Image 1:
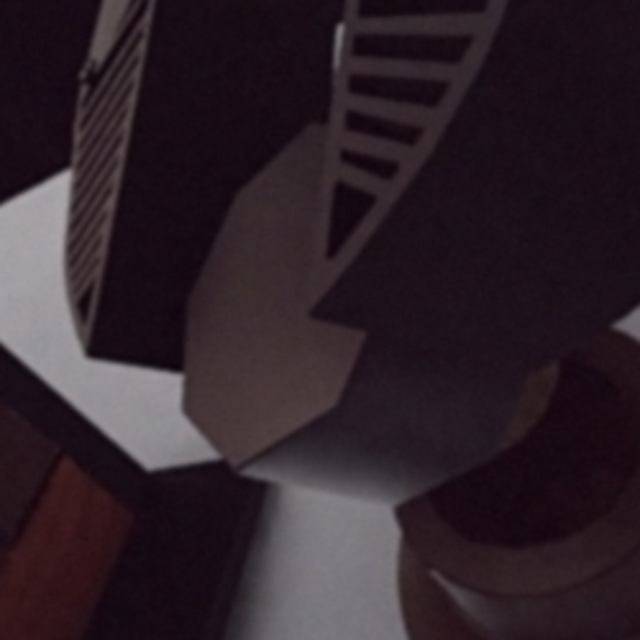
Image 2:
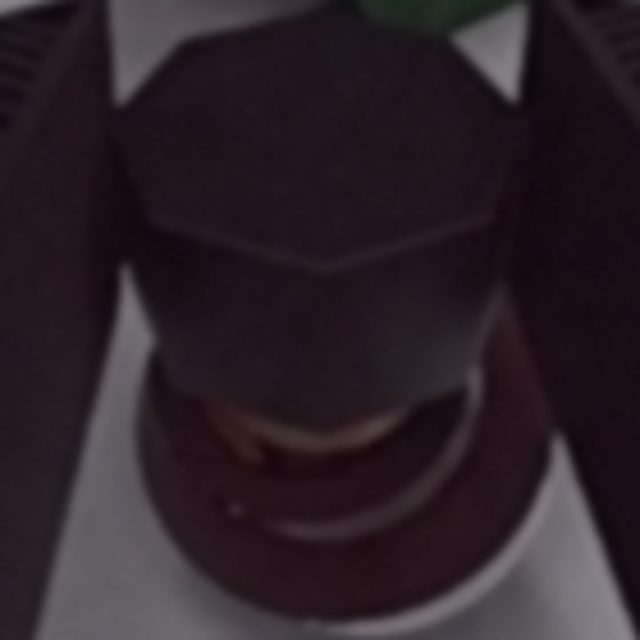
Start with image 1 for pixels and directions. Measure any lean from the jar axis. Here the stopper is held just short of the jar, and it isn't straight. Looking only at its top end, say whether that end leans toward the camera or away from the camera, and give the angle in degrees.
Toward the camera, 9°

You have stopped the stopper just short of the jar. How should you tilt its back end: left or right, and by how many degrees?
Right, 23°

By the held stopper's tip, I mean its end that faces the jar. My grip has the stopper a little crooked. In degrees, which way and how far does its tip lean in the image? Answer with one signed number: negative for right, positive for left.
-23°

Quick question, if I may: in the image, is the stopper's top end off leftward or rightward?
It is off 23° leftward.

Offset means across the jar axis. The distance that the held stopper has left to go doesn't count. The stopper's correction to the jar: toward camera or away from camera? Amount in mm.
Toward camera, 4.4 mm.
